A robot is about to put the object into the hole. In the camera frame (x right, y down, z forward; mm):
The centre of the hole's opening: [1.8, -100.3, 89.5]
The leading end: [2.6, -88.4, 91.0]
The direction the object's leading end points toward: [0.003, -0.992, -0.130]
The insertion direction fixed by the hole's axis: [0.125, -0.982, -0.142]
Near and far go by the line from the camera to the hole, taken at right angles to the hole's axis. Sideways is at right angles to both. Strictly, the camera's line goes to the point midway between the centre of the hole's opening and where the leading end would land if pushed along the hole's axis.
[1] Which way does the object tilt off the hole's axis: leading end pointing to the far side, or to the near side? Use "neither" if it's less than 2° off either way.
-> neither

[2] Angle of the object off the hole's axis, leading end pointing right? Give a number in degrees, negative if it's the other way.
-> -7

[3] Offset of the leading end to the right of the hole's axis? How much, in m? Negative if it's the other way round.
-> 0.0023
